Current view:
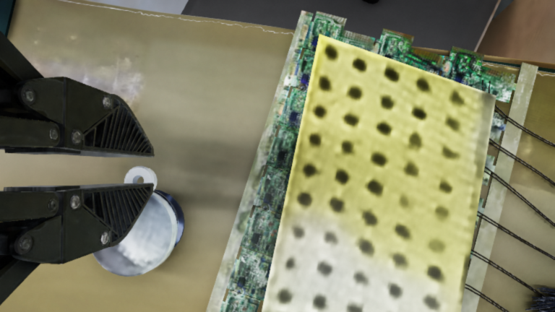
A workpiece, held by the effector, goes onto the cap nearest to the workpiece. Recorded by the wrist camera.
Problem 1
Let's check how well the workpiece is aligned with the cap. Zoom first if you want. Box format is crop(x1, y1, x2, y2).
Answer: crop(0, 20, 270, 290)
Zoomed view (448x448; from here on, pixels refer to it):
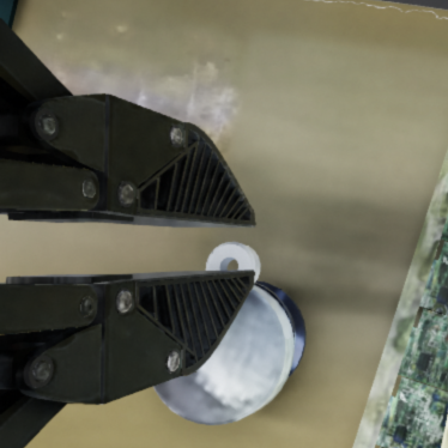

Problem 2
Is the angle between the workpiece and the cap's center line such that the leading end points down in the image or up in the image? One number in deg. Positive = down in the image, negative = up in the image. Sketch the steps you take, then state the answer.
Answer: Leading end at (236, 268)
10 mm back along its center line: (221, 264)
If it were straight, that would be at (221, 266)
The difference has a component of 2.0 px up in the image
At about 3.32 px/mm, that's 2.0 / 3.32 = 0.6 mm
Its tail end leans asin(0.6 / 10) = 3° that way, so its leading end points down in the image
Answer: 3

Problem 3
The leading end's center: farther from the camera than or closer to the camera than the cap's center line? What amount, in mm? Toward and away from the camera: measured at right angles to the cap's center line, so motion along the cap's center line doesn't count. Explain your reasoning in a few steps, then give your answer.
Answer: Leading end at (236, 268), cap at (213, 351)
Gap along the axis ≈ 4.7 mm
Pushed straight on, it lands at (242, 268)
Its miss has a component of 29.5 px closer to the camera
Scale that way ≈ 3.02 px/mm
Offset = 29.5 / 3.02 = 9.8 mm
Answer: closer, 9.8 mm

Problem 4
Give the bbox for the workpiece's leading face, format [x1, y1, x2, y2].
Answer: [211, 243, 260, 293]

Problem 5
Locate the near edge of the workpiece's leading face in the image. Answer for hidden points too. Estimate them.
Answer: (260, 266)

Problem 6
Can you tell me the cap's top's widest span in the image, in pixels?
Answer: 148 px

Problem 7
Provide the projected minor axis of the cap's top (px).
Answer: 138 px

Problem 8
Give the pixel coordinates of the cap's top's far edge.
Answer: (143, 355)

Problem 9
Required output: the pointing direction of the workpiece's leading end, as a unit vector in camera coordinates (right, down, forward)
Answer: [0.08, 0.17, 0.98]

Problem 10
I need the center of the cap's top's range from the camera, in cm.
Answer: 21.7 cm

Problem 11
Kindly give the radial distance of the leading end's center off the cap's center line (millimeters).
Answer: 27.7 mm
